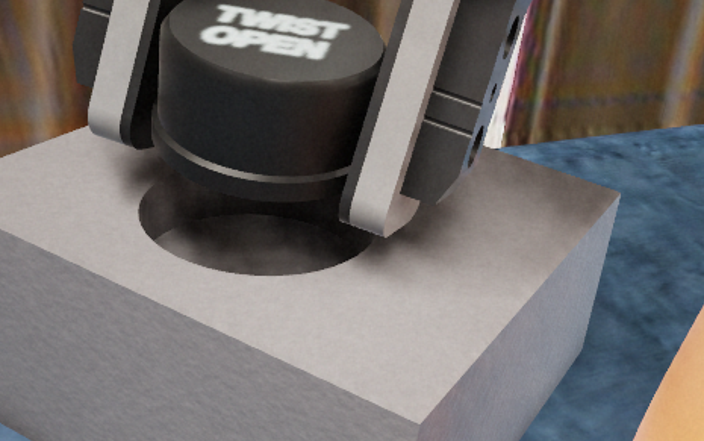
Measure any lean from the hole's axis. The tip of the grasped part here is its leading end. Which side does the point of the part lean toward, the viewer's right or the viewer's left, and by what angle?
The viewer's left, 2°

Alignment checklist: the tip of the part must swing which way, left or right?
right

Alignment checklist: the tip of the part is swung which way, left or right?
left

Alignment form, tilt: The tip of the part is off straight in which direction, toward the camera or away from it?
The tip is off straight by 7° away from the camera.
